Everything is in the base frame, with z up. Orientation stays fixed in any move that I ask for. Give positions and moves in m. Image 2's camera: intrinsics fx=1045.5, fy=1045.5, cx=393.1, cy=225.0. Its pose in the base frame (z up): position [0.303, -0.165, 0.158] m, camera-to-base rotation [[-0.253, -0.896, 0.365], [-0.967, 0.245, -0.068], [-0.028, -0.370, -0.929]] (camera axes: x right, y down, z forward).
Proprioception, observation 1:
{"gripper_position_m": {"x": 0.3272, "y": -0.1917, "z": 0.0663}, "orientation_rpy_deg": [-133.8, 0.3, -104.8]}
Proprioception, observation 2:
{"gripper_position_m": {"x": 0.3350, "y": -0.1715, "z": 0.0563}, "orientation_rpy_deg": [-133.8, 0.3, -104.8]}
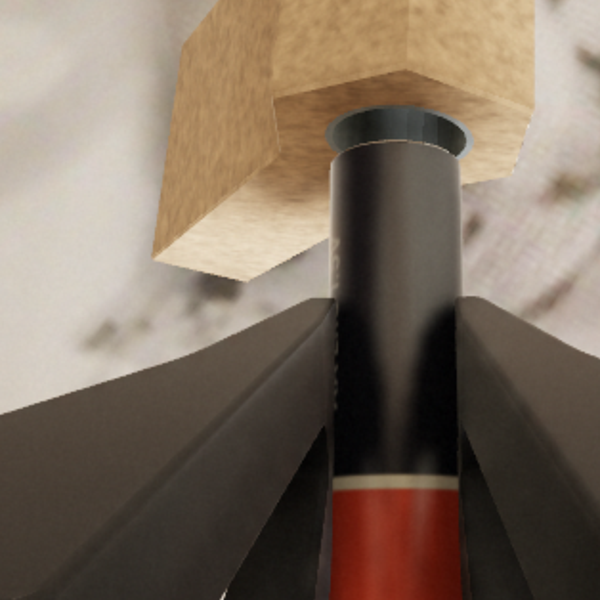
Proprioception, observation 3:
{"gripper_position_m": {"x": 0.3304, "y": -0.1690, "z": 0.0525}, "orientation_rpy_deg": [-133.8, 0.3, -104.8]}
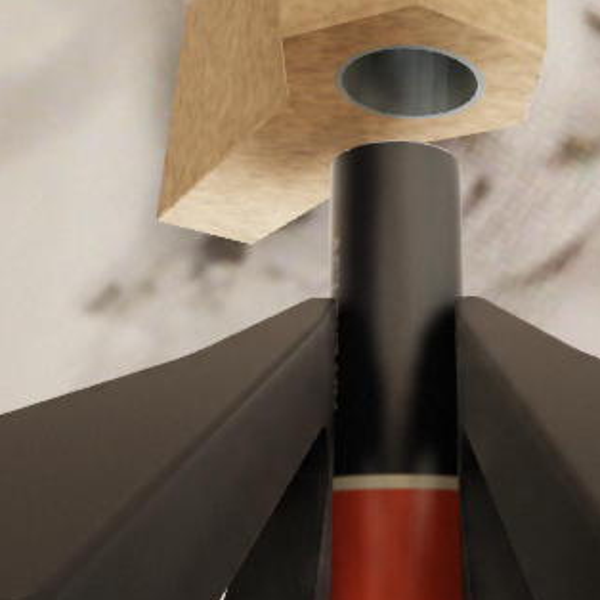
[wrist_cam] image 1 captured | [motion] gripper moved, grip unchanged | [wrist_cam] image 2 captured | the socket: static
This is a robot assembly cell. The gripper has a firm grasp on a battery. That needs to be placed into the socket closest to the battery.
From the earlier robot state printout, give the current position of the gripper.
{"x": 0.3304, "y": -0.1690, "z": 0.0525}
